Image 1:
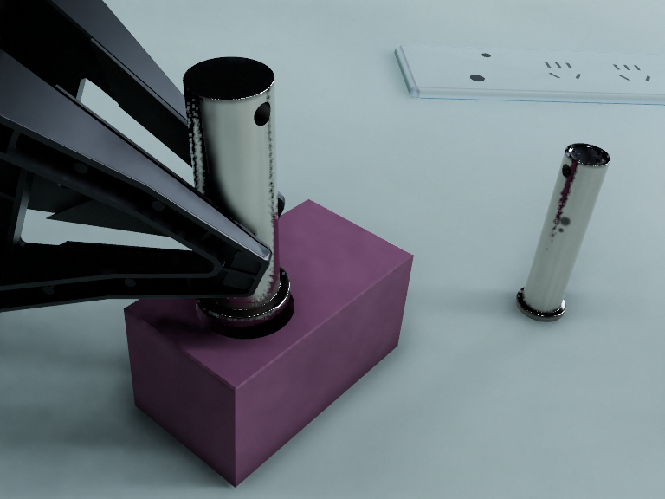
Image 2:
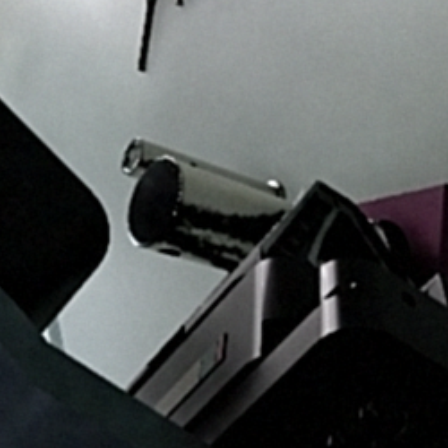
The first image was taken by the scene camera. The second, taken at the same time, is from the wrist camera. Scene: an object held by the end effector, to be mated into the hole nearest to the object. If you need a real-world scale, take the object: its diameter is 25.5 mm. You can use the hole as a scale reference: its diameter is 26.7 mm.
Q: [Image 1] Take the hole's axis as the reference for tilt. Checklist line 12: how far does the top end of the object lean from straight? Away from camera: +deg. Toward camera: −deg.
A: -2°

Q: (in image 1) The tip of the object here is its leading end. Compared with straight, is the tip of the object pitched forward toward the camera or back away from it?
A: The tip is pitched back away from the camera.

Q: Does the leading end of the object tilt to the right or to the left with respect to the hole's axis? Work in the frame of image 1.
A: right

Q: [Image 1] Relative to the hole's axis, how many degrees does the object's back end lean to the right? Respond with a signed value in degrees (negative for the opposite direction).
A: -3

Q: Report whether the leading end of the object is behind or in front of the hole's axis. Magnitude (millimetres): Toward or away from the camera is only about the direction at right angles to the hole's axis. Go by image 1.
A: 0 mm

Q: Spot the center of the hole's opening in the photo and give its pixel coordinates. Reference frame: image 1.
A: (245, 304)

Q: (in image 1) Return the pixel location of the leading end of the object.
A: (243, 293)

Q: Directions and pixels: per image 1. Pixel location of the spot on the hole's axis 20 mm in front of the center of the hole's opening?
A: (246, 246)

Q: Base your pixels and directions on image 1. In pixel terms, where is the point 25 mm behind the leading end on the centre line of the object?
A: (238, 220)

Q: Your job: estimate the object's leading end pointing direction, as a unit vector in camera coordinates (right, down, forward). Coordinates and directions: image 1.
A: [-0.02, 0.76, 0.65]

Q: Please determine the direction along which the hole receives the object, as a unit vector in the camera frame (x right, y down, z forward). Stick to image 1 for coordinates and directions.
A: [-0.08, 0.79, 0.61]

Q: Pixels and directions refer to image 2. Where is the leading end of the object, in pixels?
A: (362, 268)

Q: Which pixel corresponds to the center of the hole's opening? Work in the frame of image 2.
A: (372, 269)

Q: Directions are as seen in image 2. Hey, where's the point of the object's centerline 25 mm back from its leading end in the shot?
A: (291, 245)

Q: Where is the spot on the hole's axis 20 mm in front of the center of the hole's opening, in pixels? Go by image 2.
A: (314, 251)

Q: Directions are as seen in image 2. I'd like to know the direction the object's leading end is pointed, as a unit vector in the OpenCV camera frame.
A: [0.72, 0.29, 0.62]

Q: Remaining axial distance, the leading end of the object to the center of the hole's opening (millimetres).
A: 4 mm

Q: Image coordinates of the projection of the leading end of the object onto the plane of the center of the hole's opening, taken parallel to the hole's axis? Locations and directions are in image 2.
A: (373, 271)

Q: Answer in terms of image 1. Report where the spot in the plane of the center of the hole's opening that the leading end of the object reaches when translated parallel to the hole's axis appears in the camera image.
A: (243, 303)
